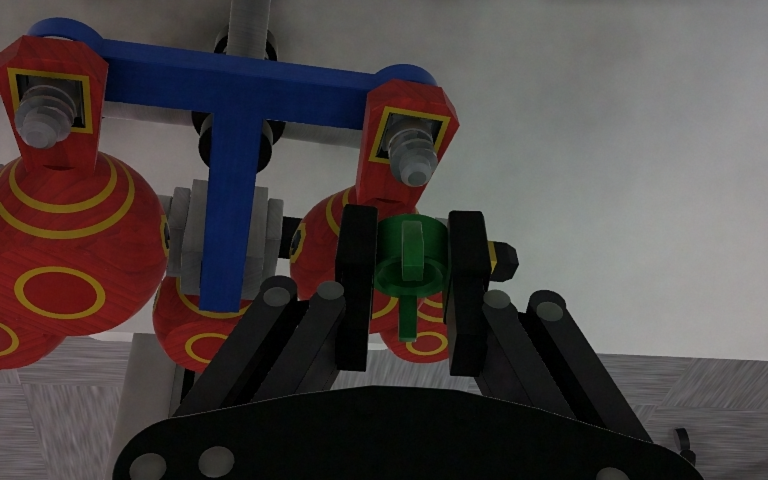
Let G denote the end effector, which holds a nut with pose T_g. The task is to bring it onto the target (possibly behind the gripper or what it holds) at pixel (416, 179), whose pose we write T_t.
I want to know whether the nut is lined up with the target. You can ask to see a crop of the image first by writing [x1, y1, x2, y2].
[330, 140, 570, 380]
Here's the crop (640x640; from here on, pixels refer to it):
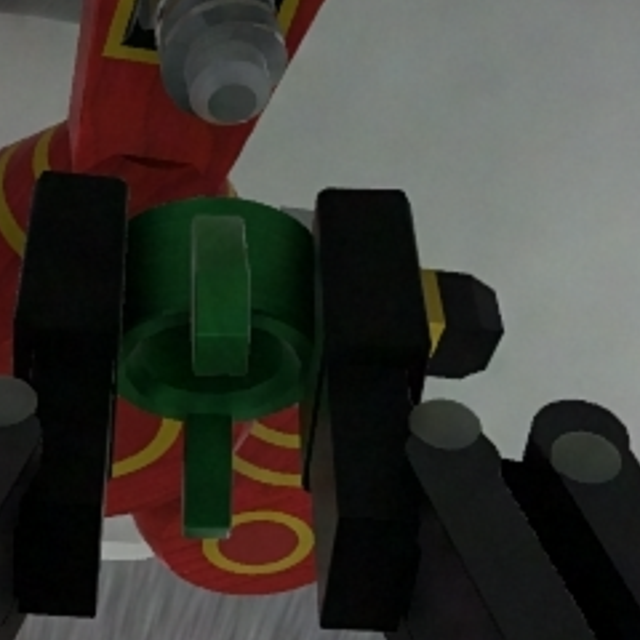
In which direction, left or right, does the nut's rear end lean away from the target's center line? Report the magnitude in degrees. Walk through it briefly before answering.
Leading end at [212, 256]
10 mm back along its center line: [212, 358]
If it were straight, that would be at [223, 344]
The difference has a component of 12.4 px left
At about 12.5 px/mm, that's 12.4 / 12.5 = 1.0 mm
Its rear end leans asin(1.0 / 10) = 6° that way, so its leading end points right
Answer: left, 6 deg
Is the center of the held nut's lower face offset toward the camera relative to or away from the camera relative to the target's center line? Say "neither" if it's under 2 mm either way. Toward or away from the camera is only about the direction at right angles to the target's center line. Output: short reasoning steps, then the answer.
Leading end at [212, 256], target at [230, 105]
Gap along the axis ≈ 10.7 mm
Pushed straight on, it lands at [201, 170]
Its miss has a component of 59.8 px away from the camera
Scale that way ≈ 8.73 px/mm
Offset = 59.8 / 8.73 = 6.8 mm
Answer: away
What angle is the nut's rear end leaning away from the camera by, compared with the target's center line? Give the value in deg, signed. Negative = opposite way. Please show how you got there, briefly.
If it were straight, the nut would be seen about 45° from end-on
It's seen about 55° from end-on
Its rear end leans 55 - 45 = 10° away from the camera, so its leading end points toward the camera
Answer: 10
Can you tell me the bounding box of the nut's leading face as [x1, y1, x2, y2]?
[104, 191, 321, 315]
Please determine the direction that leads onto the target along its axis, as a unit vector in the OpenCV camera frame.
[-0.06, -0.71, 0.71]
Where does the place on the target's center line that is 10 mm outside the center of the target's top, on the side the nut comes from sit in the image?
[241, 186]
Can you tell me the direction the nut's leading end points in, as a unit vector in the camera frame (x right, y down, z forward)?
[0.02, -0.82, 0.57]
